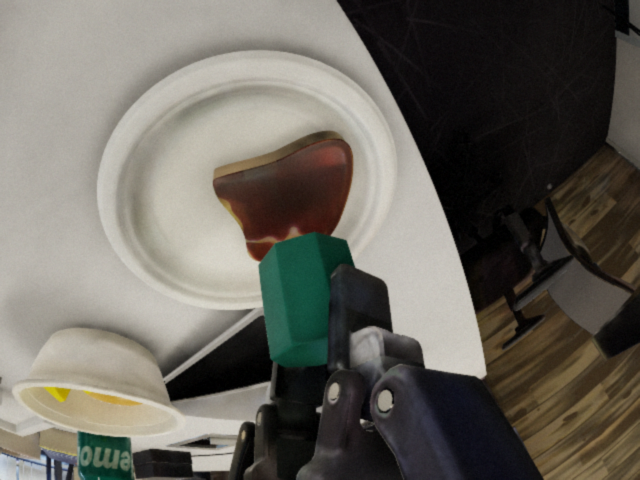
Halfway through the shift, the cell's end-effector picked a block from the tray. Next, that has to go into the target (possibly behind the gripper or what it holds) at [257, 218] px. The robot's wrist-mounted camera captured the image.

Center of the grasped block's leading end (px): (305, 261)
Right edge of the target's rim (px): (383, 183)
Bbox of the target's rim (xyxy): [120, 80, 381, 301]
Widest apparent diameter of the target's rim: 265 px
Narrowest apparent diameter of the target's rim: 217 px
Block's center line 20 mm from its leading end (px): (315, 303)
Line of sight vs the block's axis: 58 degrees
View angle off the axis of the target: 39 degrees
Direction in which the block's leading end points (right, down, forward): [-0.21, -0.79, 0.58]
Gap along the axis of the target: 30.0 mm
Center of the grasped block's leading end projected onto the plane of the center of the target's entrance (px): (289, 218)
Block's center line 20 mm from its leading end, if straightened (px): (319, 298)

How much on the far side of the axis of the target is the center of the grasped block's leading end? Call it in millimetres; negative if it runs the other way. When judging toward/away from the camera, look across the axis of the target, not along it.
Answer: 5.3

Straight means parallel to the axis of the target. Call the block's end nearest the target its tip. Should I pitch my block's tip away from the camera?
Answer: Yes.

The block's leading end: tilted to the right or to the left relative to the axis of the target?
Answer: Right

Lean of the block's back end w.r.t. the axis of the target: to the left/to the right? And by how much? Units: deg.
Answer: 6 degrees left
